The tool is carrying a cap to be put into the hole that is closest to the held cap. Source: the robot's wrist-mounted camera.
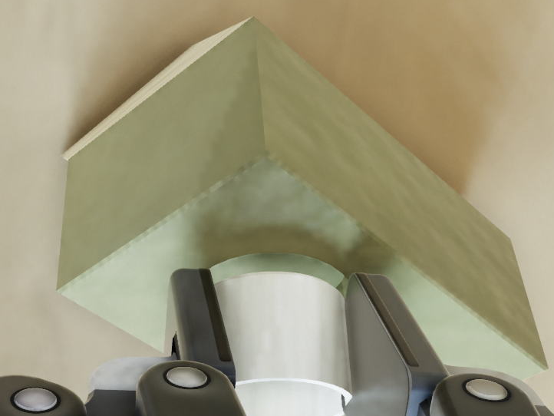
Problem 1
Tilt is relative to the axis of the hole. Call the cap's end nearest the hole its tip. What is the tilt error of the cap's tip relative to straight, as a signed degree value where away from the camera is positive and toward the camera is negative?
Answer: -12.9°
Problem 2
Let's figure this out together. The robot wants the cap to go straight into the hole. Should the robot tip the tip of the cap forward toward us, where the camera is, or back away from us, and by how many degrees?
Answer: Back away from us, 12.9 degrees.
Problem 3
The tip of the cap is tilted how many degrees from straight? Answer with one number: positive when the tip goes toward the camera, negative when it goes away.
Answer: +12.9°
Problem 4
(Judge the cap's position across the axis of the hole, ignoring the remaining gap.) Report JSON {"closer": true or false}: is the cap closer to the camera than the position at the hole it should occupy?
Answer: {"closer": true}
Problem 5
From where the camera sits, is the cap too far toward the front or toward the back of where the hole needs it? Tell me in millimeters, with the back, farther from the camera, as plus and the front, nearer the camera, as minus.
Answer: -10.4 mm
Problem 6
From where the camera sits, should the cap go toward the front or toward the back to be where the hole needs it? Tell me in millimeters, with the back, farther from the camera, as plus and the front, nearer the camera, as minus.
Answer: +10.4 mm
